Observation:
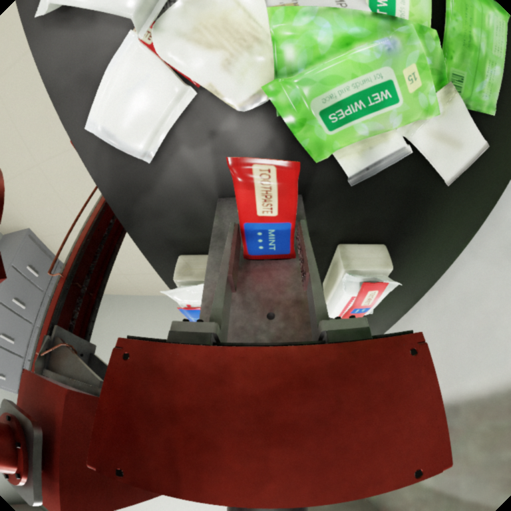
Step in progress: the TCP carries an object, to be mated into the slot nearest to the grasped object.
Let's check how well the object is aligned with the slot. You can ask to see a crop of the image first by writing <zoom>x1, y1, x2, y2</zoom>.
<zoom>200, 120, 380, 300</zoom>
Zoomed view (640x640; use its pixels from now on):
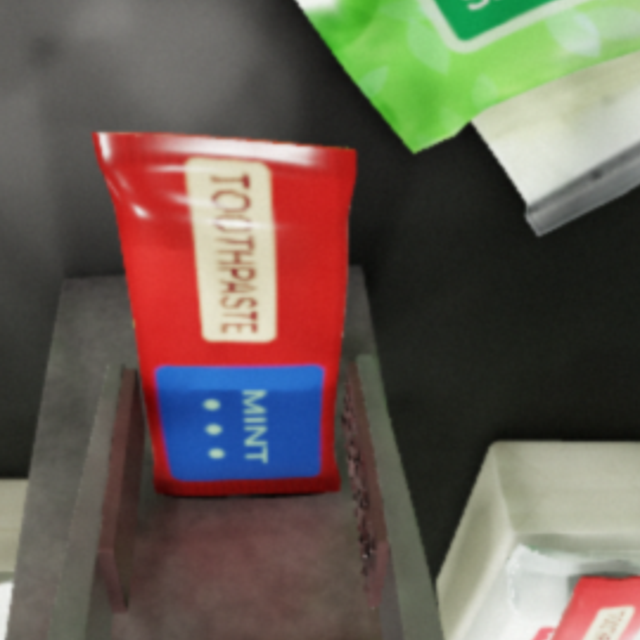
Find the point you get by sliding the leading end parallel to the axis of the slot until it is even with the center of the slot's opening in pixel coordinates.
(247, 496)
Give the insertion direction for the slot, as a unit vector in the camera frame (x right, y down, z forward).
[0.08, 0.59, 0.81]
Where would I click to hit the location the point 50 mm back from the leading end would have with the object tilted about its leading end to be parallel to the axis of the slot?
(240, 358)
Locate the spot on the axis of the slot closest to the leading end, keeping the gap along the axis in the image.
(247, 485)
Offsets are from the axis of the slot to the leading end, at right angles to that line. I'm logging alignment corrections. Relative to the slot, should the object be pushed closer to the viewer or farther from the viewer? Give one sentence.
It should be pushed farther from the viewer.
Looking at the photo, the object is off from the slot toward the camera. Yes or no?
Yes
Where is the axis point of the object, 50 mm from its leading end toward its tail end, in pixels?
(238, 357)
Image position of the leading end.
(247, 493)
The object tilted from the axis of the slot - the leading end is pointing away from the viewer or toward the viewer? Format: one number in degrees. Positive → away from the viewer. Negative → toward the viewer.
0
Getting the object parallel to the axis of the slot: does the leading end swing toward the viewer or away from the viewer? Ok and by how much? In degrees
0 deg
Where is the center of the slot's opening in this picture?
(247, 488)
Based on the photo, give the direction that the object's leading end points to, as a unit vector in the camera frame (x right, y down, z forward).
[0.09, 0.59, 0.80]
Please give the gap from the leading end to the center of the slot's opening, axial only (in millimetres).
1.5 mm
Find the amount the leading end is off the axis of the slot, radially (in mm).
2.4 mm
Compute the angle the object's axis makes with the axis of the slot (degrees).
1 deg
